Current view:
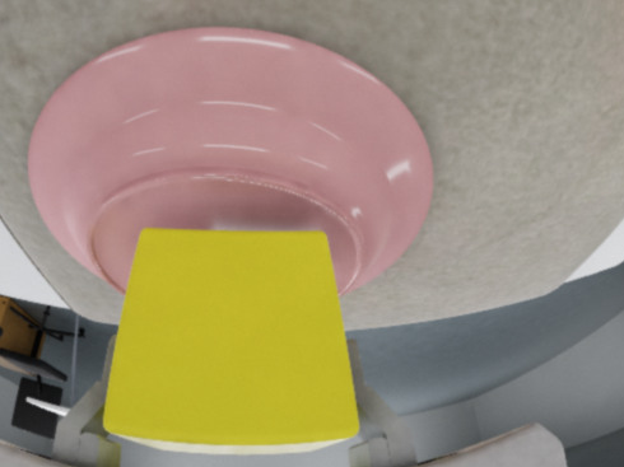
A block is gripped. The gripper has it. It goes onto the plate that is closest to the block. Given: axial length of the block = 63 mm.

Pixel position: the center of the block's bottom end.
(234,278)
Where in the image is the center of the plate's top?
(223,273)
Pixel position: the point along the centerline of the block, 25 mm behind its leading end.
(233,339)
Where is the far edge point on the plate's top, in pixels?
(222,322)
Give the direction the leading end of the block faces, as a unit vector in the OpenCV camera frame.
[-0.04, -0.64, 0.77]
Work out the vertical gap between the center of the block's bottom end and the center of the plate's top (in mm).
13.3
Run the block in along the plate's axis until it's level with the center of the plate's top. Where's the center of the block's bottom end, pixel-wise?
(235,249)
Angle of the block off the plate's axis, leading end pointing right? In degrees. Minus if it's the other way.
-1
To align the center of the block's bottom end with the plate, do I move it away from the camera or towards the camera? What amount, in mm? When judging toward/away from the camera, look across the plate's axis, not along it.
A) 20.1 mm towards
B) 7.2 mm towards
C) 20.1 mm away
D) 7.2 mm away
C
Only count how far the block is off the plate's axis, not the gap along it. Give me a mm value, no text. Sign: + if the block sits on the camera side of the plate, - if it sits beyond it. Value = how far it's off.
20.1
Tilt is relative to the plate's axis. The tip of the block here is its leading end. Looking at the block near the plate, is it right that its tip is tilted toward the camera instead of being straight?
No
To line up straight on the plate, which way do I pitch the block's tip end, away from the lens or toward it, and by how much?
Toward the lens, 2°
